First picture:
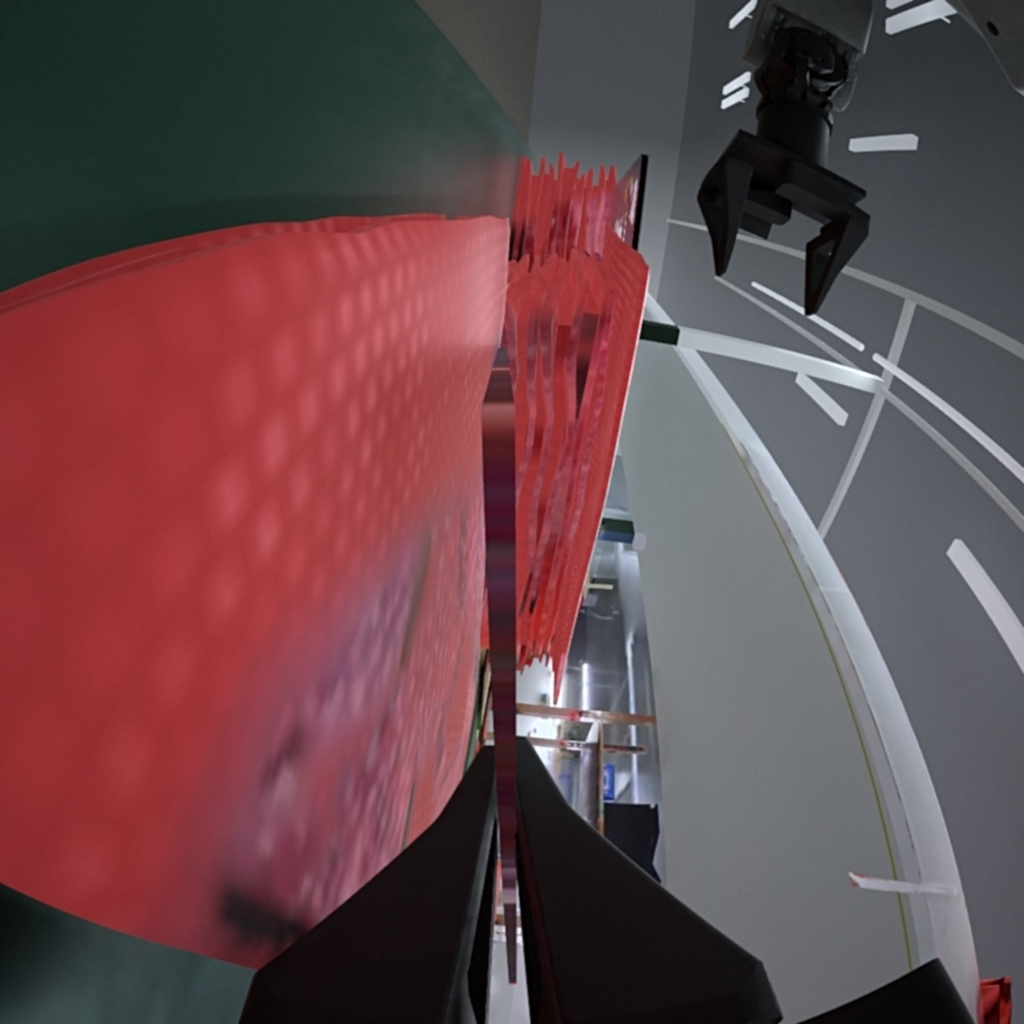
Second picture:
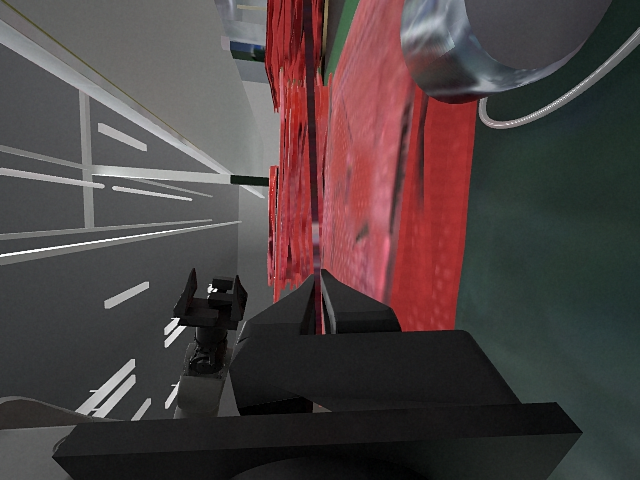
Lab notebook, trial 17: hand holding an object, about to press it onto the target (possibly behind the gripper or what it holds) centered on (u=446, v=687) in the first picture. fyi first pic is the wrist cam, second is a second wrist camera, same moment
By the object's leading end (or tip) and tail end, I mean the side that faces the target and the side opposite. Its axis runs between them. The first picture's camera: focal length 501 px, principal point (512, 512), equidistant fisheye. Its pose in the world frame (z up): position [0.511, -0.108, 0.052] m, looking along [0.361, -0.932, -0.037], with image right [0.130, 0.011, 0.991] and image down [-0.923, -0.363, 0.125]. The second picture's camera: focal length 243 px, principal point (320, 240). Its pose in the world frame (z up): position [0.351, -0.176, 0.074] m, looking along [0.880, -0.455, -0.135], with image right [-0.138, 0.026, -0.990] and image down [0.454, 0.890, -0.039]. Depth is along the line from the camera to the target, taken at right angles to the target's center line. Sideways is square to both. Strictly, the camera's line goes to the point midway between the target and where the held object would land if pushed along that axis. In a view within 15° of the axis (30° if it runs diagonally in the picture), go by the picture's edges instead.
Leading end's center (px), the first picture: (502, 703)
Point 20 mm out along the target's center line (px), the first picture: (502, 695)
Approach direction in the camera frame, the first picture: [-0.99, -0.13, 0.04]
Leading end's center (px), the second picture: (317, 197)
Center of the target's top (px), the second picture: (341, 209)
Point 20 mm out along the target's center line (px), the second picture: (317, 208)
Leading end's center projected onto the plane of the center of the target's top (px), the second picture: (341, 199)
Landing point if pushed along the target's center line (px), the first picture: (448, 695)
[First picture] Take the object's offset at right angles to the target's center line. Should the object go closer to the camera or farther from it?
Closer
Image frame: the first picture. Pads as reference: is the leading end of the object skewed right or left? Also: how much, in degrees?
90.0° left
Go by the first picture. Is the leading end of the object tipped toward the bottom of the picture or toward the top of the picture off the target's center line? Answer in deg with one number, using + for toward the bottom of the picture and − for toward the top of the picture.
8.4
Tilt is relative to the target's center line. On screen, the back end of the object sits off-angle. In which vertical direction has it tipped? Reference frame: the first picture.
Up
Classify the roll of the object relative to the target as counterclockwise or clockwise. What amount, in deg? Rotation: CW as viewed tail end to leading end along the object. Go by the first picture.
10.6° clockwise
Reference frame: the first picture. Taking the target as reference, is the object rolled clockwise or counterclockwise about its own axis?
Clockwise
